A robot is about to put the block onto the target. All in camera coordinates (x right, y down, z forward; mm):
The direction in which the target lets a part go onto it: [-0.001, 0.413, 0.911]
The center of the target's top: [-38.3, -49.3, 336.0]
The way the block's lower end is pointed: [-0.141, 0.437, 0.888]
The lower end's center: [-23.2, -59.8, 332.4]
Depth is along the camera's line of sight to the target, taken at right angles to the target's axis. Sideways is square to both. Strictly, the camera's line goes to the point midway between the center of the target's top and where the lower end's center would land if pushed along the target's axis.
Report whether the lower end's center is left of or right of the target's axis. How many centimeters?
Right, 1.61 cm
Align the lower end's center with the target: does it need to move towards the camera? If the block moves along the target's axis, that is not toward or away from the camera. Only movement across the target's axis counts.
Yes
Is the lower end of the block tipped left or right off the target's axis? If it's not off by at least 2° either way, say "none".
Left
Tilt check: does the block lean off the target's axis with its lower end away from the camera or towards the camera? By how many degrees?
Towards, 1°
